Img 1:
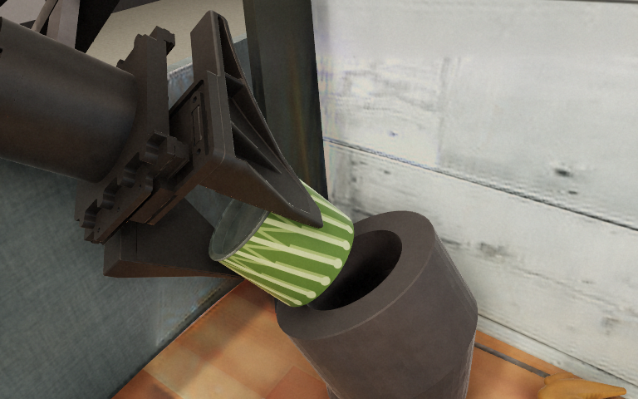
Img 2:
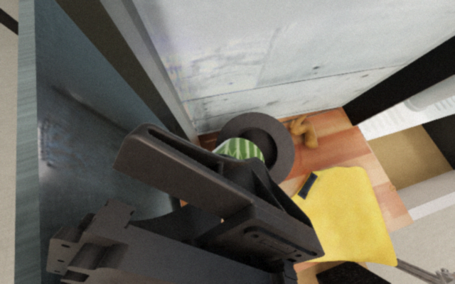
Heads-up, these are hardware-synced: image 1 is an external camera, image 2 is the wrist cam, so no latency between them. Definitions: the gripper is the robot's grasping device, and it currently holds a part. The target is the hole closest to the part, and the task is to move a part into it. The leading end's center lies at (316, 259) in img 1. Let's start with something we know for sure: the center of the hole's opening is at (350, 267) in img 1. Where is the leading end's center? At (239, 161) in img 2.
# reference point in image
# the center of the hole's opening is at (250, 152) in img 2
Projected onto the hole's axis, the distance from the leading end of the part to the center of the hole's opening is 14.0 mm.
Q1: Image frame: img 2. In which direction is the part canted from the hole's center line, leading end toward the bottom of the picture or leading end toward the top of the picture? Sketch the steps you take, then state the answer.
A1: Leading end at (239, 161)
10 mm back along its center line: (237, 164)
If it were straight, that would be at (237, 162)
The difference has a component of 2.3 px toward the bottom of the picture
At about 0.79 px/mm, that's 2.3 / 0.79 = 2.9 mm
Its back end leans asin(2.9 / 10) = 17° that way, so its leading end points toward the top of the picture
=> Up

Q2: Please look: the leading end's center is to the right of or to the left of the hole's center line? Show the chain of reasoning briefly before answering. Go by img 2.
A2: Leading end at (239, 161), hole at (250, 152)
Gap along the axis ≈ 14.0 mm
Pushed straight in, it lands at (241, 159)
Its miss has a component of 8.9 px to the left
Scale that way ≈ 0.7 px/mm
Offset = 8.9 / 0.7 = 12.7 mm
=> Left

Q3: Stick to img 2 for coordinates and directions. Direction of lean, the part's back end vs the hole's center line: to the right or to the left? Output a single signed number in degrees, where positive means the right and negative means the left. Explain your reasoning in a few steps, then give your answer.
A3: Leading end at (239, 161)
10 mm back along its center line: (237, 164)
If it were straight, that would be at (237, 162)
The difference has a component of 0.1 px to the left
At about 0.76 px/mm, that's 0.1 / 0.76 = 0.1 mm
Its back end leans asin(0.1 / 10) = 1° that way, so its leading end points to the right
=> -1

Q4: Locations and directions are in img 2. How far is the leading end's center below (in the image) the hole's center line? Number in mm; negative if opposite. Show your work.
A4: Leading end at (239, 161), hole at (250, 152)
Gap along the axis ≈ 14.0 mm
Pushed straight in, it lands at (241, 159)
Its miss has a component of 8.0 px toward the bottom of the picture
Scale that way ≈ 0.71 px/mm
Offset = 8.0 / 0.71 = 11.3 mm
=> 11.3
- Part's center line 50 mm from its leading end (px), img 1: (253, 214)
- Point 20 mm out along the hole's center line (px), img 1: (333, 243)
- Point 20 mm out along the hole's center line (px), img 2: (247, 153)
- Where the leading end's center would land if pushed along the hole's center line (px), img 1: (328, 275)

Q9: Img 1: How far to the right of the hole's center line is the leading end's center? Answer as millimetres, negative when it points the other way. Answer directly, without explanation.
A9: -14.3

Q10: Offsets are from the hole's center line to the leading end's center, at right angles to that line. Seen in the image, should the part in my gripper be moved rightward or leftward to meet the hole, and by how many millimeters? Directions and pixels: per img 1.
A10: Rightward, 14.3 mm
